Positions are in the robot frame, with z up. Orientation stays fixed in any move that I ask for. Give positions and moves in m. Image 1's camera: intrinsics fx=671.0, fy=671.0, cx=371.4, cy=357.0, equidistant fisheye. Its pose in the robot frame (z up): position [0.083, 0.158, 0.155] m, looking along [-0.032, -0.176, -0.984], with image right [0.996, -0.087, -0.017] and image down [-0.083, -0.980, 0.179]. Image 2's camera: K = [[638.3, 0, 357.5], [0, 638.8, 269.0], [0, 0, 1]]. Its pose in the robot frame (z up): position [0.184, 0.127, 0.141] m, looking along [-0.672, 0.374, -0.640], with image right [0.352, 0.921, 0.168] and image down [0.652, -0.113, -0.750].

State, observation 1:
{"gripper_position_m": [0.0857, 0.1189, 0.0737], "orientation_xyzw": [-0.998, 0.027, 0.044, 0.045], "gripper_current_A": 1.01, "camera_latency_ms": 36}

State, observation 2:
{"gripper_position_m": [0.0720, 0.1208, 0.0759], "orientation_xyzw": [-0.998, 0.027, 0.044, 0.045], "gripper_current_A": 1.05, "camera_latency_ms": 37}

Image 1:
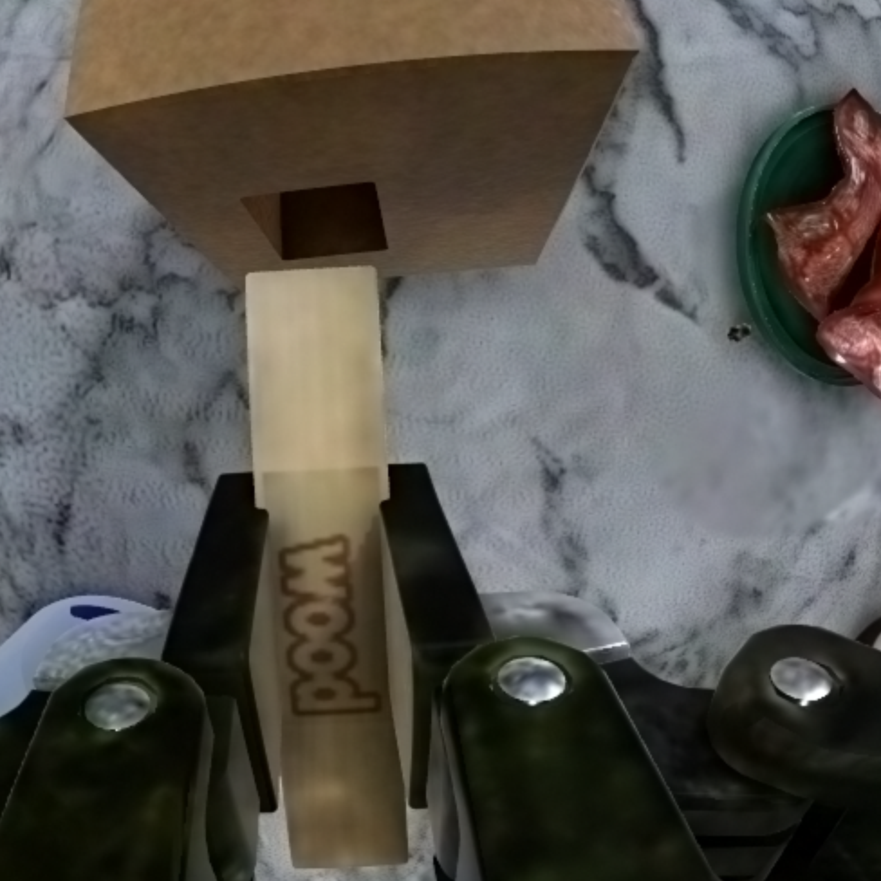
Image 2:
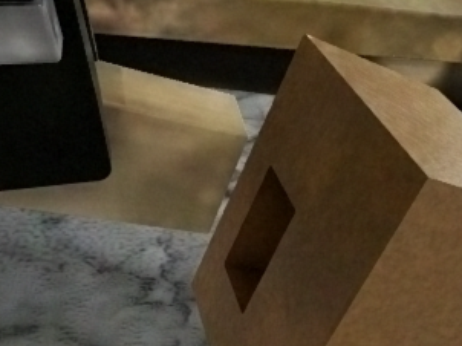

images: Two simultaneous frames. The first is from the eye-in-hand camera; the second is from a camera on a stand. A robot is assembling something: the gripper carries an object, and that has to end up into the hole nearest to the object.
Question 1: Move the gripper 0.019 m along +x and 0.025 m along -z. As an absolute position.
[0.0910, 0.1208, 0.0509]
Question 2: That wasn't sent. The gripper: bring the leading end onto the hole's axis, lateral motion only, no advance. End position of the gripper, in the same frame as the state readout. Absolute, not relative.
[0.0718, 0.1153, 0.0607]
